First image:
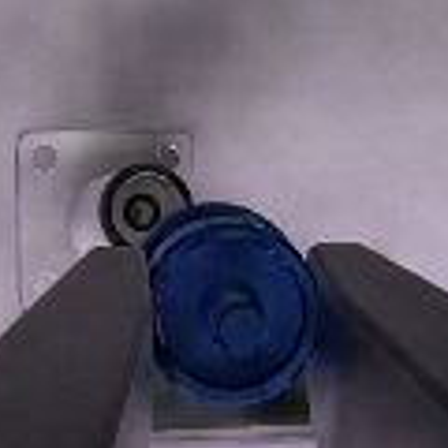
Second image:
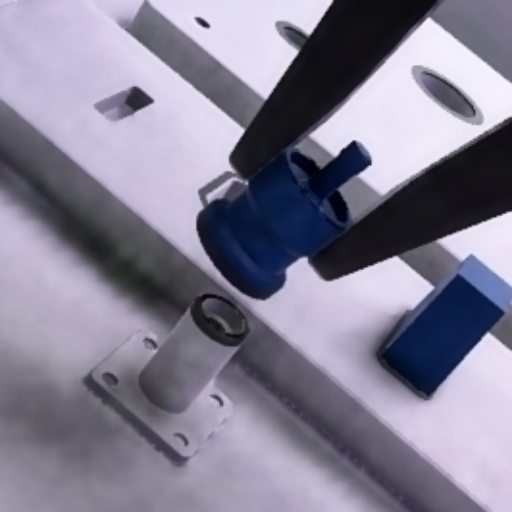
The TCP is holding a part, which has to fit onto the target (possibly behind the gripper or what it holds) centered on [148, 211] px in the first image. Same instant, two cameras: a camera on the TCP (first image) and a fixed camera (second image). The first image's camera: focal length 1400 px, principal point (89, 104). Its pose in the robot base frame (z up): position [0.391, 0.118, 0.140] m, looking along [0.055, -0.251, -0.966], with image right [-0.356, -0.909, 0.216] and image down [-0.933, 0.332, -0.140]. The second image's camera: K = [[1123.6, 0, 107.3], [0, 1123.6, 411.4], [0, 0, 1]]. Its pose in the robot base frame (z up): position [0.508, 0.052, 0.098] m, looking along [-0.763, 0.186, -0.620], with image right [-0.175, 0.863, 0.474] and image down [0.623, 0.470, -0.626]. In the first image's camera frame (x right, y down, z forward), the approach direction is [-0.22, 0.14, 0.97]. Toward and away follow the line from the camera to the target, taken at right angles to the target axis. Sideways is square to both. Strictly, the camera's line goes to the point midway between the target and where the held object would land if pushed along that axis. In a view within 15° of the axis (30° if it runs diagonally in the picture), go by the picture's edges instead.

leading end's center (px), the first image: (214, 288)
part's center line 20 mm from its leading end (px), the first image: (239, 325)
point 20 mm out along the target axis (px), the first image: (219, 192)
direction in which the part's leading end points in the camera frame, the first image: [0.00, 0.00, 1.00]
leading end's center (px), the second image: (232, 256)
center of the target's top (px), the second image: (223, 315)
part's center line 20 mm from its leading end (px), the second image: (352, 160)
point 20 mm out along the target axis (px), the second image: (314, 200)
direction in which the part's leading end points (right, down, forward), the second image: [-0.68, 0.52, 0.51]
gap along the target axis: 3.7 mm
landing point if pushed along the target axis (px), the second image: (217, 275)
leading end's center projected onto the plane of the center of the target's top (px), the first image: (201, 289)
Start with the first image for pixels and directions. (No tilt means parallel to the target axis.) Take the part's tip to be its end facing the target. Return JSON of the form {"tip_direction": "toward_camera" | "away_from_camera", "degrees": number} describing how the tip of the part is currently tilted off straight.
{"tip_direction": "away_from_camera", "degrees": 13}
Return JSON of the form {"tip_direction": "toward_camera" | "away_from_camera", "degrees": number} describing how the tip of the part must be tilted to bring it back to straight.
{"tip_direction": "toward_camera", "degrees": 13}
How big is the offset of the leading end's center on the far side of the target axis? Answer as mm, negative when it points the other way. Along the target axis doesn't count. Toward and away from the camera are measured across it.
+3.6
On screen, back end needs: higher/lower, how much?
Higher, 6°
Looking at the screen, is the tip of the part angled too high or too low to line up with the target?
Too high
